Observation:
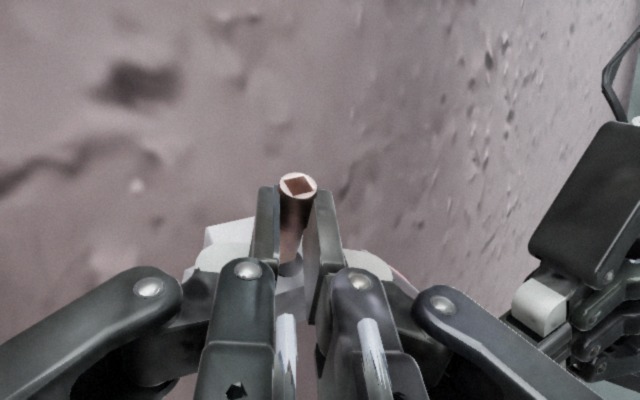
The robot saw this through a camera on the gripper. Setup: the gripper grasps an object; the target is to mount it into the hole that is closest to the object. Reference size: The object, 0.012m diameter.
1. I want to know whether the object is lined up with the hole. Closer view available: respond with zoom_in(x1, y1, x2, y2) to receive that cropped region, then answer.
zoom_in(200, 180, 370, 350)
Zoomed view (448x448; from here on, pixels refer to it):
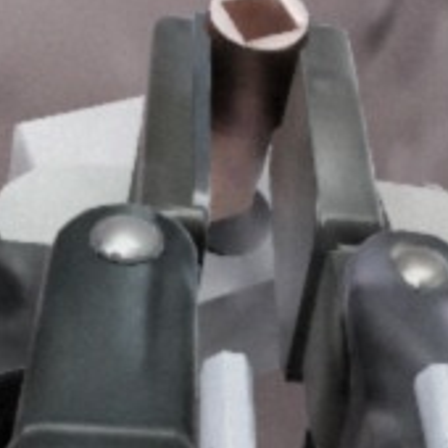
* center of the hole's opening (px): (225, 214)
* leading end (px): (221, 199)
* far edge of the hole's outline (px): (240, 177)
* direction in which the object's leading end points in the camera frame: [-0.19, 0.70, 0.69]
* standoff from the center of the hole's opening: 7 mm
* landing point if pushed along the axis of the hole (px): (210, 226)
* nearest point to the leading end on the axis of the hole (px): (237, 186)
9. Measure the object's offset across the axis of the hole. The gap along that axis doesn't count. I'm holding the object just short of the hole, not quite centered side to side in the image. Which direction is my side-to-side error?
Leftward.
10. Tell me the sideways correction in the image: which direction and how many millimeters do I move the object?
Right, 1 mm
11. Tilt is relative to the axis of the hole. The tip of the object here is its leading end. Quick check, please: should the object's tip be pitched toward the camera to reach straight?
No
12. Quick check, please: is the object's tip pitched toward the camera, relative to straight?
Yes
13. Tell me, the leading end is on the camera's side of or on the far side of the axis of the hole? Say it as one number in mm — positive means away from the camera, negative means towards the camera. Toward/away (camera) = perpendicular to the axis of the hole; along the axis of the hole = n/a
-3
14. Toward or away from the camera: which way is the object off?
Toward the camera
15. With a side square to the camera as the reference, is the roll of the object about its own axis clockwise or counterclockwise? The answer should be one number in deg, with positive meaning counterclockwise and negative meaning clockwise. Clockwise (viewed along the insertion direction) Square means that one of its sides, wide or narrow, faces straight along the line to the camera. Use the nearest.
34
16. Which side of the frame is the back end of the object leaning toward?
Left
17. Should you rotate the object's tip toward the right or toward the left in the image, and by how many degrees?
Toward the left, 6°
